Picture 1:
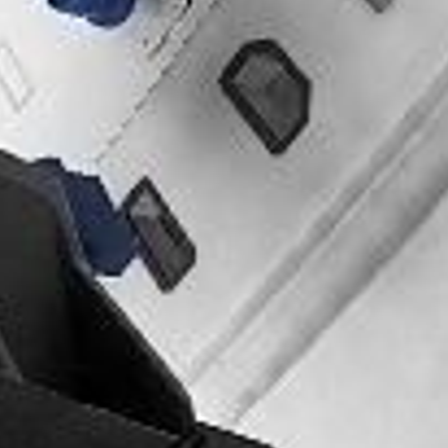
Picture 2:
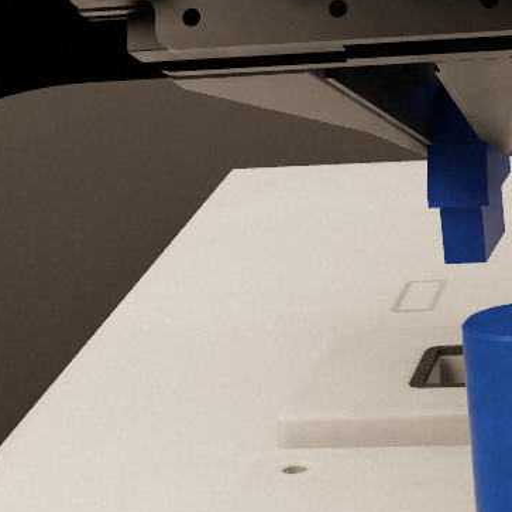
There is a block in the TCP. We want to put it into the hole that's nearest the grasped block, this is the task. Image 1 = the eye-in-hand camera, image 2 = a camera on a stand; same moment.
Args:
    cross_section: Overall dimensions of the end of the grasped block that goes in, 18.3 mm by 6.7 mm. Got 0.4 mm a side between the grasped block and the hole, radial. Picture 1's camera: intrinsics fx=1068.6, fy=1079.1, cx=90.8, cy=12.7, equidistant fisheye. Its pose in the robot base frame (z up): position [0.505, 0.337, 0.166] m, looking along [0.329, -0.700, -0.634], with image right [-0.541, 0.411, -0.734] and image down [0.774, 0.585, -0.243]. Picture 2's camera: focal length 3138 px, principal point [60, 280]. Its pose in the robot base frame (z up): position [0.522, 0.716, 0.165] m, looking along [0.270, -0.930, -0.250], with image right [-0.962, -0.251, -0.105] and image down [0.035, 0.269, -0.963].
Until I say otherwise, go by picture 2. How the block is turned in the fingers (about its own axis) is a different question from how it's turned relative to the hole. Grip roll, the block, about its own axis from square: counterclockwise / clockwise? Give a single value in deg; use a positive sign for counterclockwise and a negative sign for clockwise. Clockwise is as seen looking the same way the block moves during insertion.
-1
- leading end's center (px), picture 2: [475, 247]
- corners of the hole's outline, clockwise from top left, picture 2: [438, 349], [482, 347], [467, 382], [421, 383]
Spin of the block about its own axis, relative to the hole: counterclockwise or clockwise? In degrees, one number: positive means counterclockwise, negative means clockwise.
-3
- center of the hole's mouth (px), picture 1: [155, 234]
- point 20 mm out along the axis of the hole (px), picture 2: [443, 248]
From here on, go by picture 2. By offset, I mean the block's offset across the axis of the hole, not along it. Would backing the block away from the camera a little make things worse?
No
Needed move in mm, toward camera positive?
-8.3 mm
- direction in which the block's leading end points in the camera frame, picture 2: [0.12, 0.96, 0.26]
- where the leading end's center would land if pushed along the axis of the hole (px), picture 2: [485, 378]
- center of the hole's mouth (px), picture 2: [452, 365]
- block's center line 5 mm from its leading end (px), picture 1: [87, 223]
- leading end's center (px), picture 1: [108, 225]
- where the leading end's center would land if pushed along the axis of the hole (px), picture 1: [191, 238]
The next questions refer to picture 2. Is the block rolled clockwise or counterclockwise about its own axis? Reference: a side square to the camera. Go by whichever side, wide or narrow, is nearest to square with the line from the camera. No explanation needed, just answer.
clockwise
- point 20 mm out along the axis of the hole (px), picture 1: [80, 222]
